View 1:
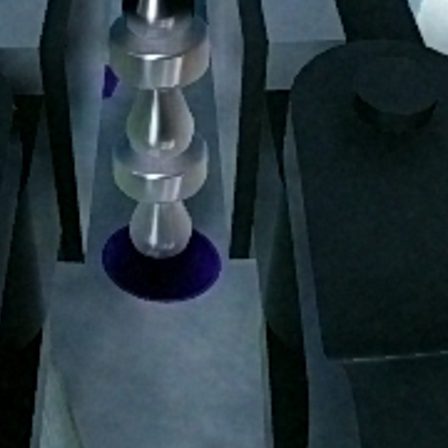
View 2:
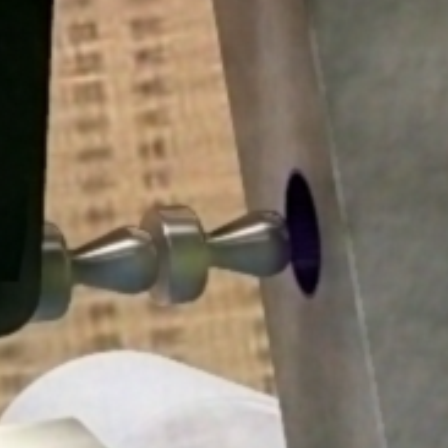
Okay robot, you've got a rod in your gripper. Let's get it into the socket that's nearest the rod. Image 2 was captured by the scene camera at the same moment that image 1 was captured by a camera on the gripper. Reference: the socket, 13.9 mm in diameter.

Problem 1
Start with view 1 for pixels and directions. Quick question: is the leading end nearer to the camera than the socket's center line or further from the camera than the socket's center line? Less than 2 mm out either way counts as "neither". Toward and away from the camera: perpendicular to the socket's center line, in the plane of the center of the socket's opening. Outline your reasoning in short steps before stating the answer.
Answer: View 1: leading end at (160, 243), socket at (161, 259)
View 2: leading end at (283, 240), socket at (302, 233)
Let g be the gap along the axis, d the offset away from view 1's camera, and s the offset to the right in view 1
s ≈ -0.4 mm
In view 1 it looks 2.0 mm out along the axis: 0.72 g + 0.7 d = 2.0
In view 2 it looks 0.6 mm across the axis (down is positive): 0.98 d - 0.21 s = 0.6
Solving: g = 2.3 mm, d = 0.5 mm
Answer: neither
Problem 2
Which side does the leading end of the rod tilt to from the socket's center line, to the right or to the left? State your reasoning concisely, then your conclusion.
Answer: Leading end at (160, 243)
30 mm back along its center line: (158, 39)
If it were straight, that would be at (190, 39)
The difference has a component of 30.9 px to the left
At about 9.35 px/mm, that's 30.9 / 9.35 = 3.3 mm
Its tail end leans asin(3.3 / 30) = 6° that way, so its leading end points to the right
Answer: right
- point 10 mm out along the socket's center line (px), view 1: (170, 201)
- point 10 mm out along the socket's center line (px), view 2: (216, 243)
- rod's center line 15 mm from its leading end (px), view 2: (158, 256)
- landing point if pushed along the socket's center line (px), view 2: (303, 238)
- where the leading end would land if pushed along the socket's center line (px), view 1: (158, 256)
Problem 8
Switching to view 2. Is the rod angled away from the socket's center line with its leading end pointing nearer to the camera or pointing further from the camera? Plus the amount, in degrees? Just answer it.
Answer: 6 degrees further
